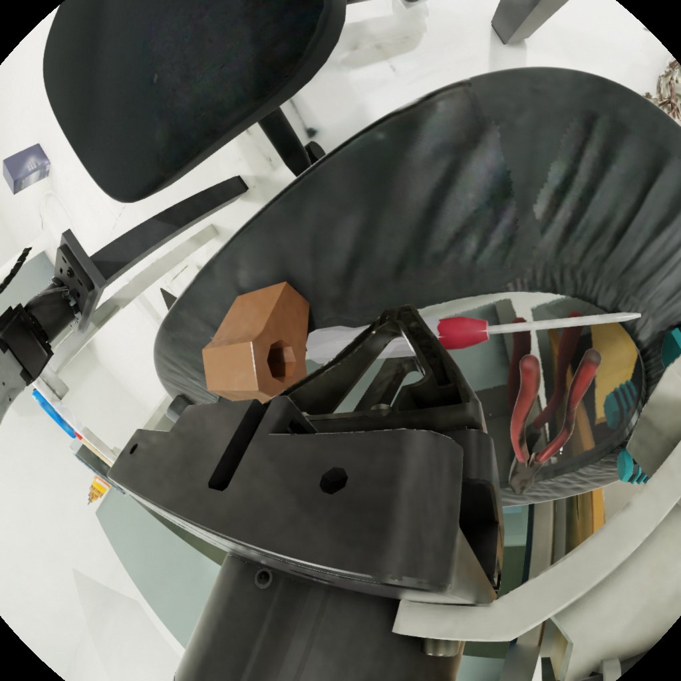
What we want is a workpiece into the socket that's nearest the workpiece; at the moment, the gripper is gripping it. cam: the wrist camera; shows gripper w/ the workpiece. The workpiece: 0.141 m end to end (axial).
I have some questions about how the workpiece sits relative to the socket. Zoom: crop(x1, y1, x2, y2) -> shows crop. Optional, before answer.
crop(200, 210, 440, 450)
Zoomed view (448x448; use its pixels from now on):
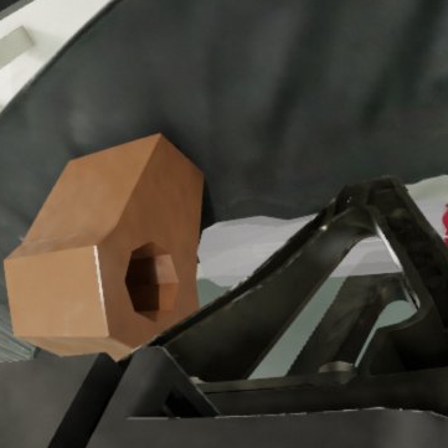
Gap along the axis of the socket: 22.7 mm
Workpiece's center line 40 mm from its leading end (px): (348, 242)
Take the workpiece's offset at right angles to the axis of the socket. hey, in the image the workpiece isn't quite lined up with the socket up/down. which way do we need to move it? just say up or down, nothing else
down
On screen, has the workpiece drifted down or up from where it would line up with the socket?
Up
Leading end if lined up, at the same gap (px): (217, 275)
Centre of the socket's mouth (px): (153, 281)
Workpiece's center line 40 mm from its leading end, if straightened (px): (355, 237)
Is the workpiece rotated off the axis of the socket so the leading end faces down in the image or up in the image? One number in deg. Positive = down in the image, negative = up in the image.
-1.4
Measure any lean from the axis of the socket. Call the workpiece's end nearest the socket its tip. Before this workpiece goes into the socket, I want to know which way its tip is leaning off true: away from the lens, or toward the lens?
Away from the lens
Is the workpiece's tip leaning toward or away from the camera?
It's leaning away from the camera.
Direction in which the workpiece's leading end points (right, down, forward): [-0.80, 0.08, 0.59]
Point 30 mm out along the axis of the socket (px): (240, 273)
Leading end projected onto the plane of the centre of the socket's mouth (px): (149, 262)
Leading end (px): (213, 254)
